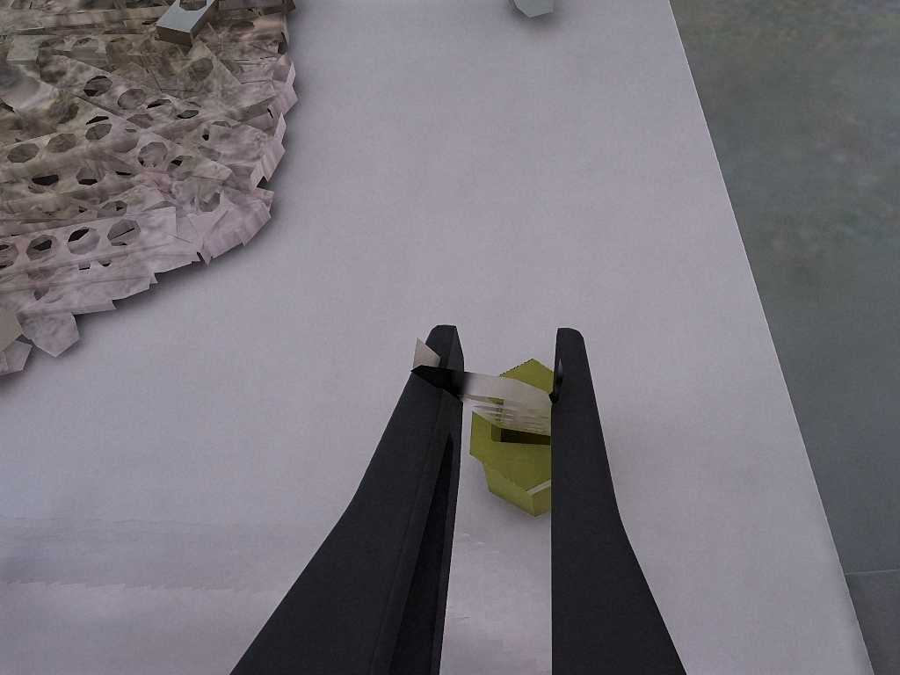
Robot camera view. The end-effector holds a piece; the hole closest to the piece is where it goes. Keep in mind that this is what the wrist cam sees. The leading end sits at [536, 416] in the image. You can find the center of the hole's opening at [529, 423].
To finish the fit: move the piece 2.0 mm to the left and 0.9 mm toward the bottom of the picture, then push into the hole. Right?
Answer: No. Roll the piece 6 deg anticlockwise, as seen from its rear end. Then make that move, and push it straight in.
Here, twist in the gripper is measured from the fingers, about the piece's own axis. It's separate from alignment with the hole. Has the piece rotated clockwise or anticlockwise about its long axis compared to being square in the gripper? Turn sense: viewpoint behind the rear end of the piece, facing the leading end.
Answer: clockwise
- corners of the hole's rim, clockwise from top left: [492, 401], [567, 406], [565, 446], [490, 441]
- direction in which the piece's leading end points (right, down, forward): [0.14, 0.18, 0.97]
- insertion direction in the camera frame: [0.13, 0.19, 0.97]
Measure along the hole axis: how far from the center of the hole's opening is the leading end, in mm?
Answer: Unclear when looking along the axis: roughly 0 to 20 mm. A side view would help.
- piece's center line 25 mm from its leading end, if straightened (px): [530, 402]
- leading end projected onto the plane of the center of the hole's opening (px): [537, 420]
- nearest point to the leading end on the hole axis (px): [527, 420]
